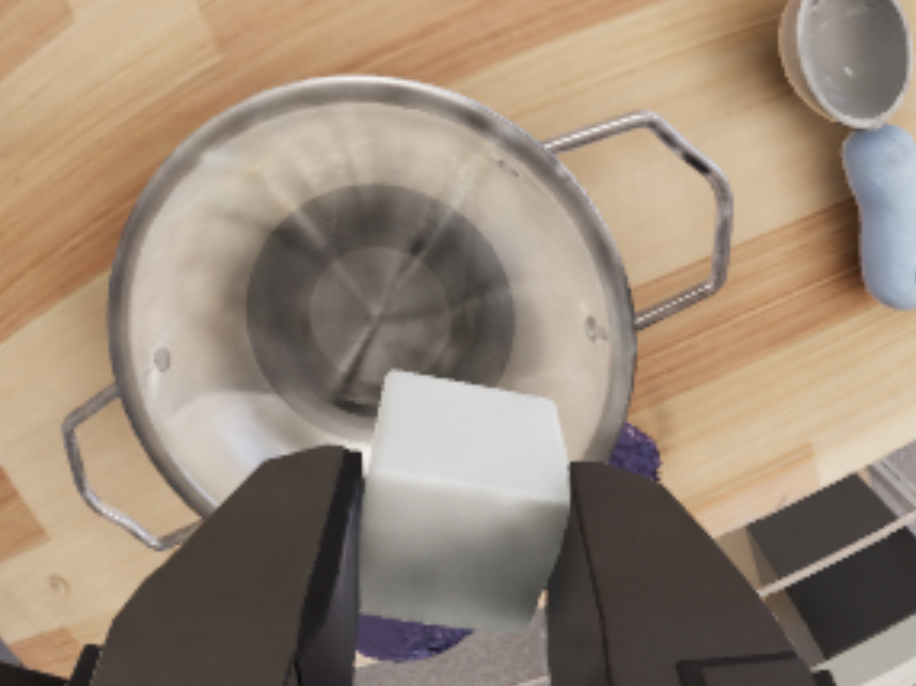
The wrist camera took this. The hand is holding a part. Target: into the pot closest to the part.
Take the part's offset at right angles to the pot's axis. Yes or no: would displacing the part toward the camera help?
Yes
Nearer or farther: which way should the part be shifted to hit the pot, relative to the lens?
Nearer
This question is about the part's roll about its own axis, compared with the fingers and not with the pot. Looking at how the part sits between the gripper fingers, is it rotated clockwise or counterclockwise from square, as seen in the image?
Clockwise
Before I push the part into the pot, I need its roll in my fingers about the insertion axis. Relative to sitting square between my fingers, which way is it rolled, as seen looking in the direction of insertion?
Clockwise
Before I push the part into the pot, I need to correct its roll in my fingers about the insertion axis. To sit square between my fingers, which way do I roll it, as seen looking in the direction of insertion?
Counterclockwise
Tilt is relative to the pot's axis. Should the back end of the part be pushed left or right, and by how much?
Left, 3.0°
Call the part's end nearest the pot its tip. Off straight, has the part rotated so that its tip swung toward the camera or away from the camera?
Toward the camera
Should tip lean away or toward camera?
away
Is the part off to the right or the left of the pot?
It's off to the right.
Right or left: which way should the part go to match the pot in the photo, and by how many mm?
Left, 18.9 mm
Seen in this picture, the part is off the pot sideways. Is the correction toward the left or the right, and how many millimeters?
Toward the left, 18.9 mm
